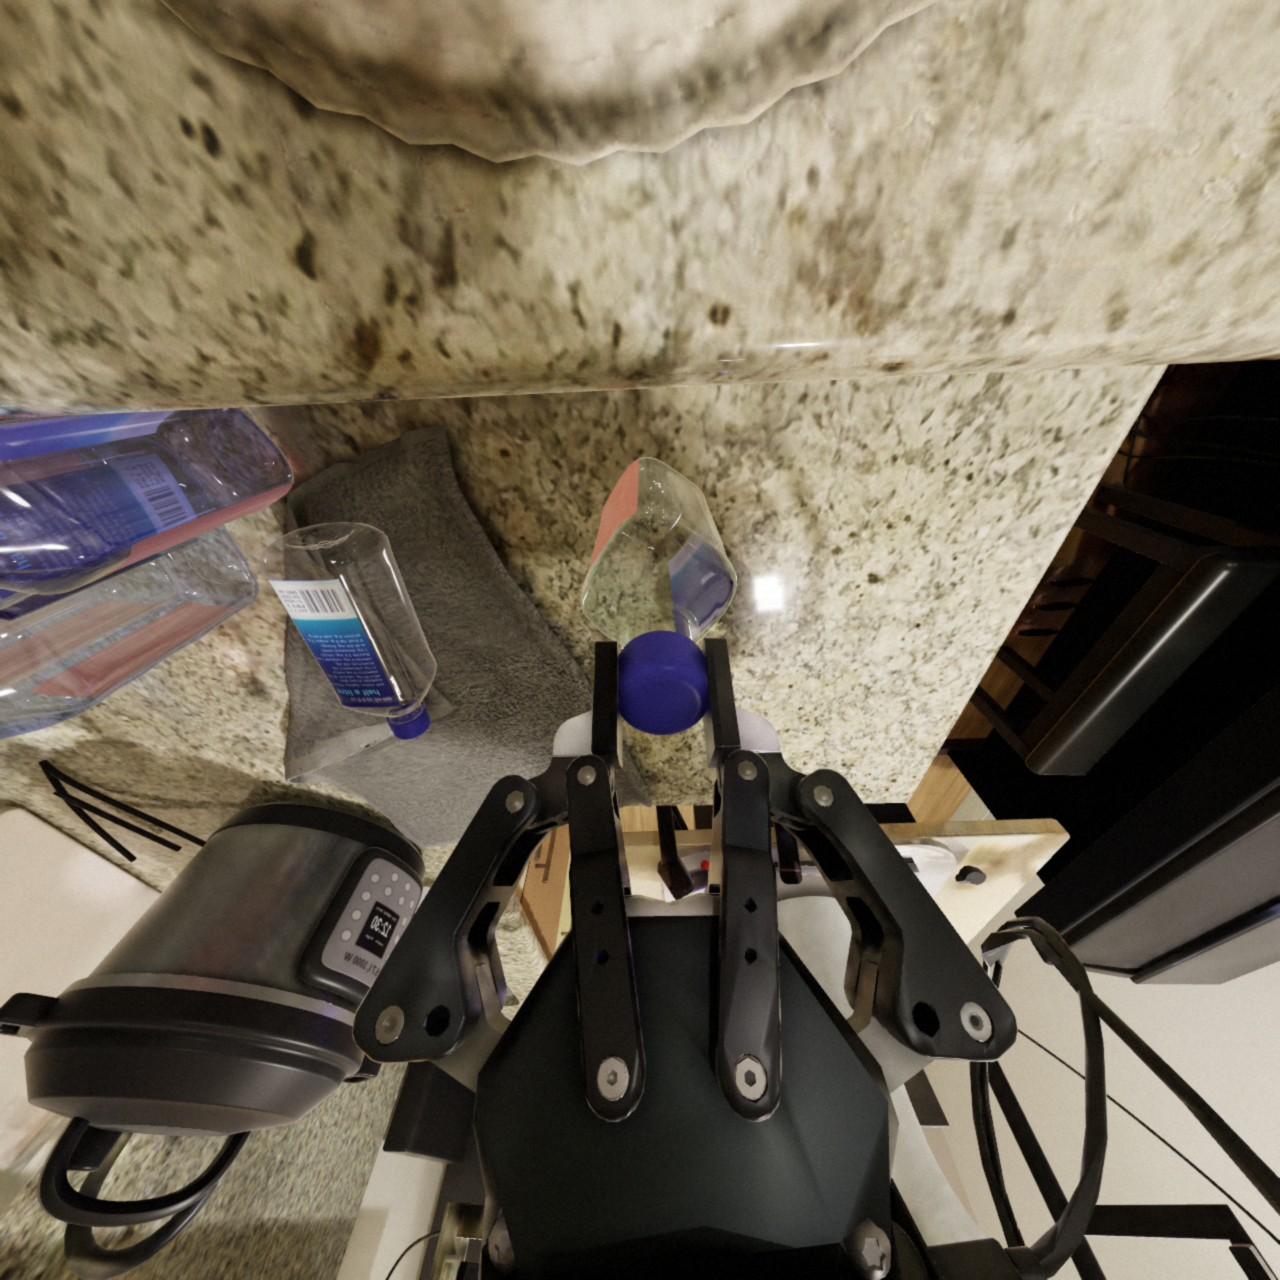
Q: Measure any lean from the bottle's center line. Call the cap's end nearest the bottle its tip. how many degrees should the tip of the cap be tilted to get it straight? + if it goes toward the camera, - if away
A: +3.4°

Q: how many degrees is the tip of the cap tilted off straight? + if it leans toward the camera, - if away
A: -3.4°

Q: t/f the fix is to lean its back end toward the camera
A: false
